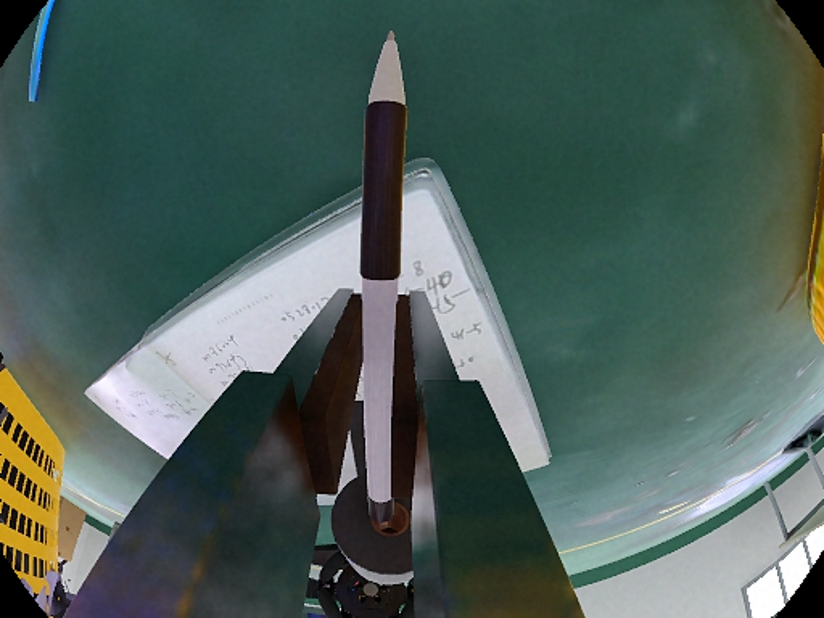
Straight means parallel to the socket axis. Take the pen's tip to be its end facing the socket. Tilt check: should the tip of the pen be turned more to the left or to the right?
left

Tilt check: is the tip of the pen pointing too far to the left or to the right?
right

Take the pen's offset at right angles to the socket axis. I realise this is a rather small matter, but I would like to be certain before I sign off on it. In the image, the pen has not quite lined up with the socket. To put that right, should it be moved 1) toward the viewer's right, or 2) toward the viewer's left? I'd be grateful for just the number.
1

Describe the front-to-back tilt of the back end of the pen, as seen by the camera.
Leaning away from the camera

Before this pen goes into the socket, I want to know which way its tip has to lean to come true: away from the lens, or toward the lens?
Away from the lens
